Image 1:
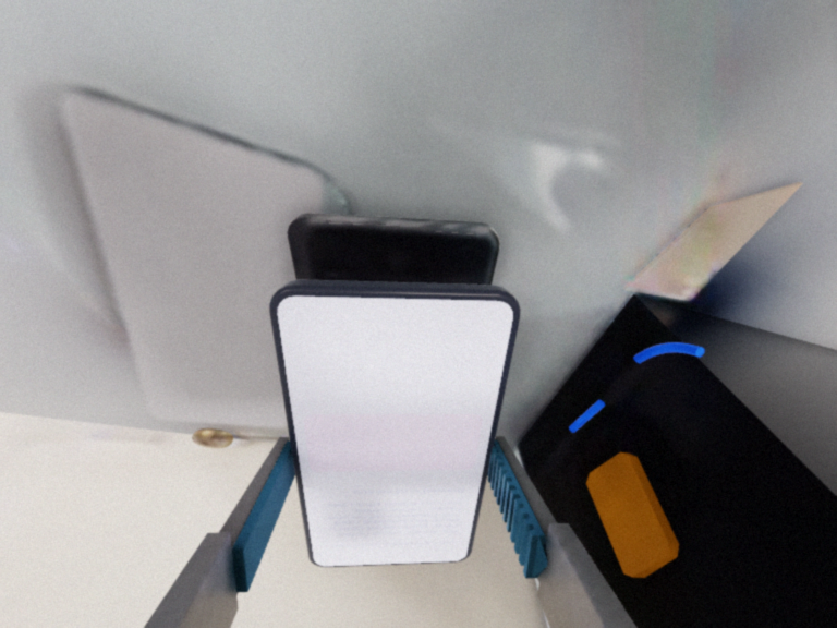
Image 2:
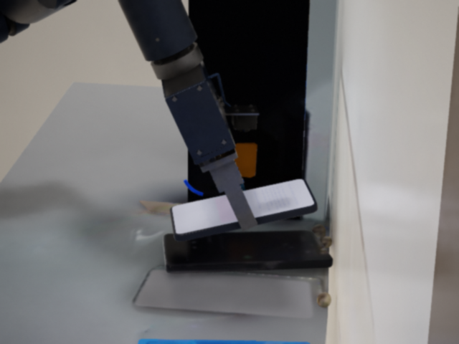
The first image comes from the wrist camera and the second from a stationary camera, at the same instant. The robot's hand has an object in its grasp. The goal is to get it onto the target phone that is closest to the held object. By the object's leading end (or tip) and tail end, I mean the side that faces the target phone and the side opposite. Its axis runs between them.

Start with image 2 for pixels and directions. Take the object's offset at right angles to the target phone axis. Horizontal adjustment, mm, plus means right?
4.1 mm

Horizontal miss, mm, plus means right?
-4.1 mm

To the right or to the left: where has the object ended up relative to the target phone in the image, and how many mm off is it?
To the left, 4.1 mm

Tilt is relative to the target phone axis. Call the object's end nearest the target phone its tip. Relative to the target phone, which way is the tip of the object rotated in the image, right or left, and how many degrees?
Right, 12 degrees

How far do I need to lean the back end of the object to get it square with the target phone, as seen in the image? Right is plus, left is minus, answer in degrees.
12°

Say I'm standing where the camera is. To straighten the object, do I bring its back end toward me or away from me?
Away

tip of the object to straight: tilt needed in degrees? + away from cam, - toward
-2°

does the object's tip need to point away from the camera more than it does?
no
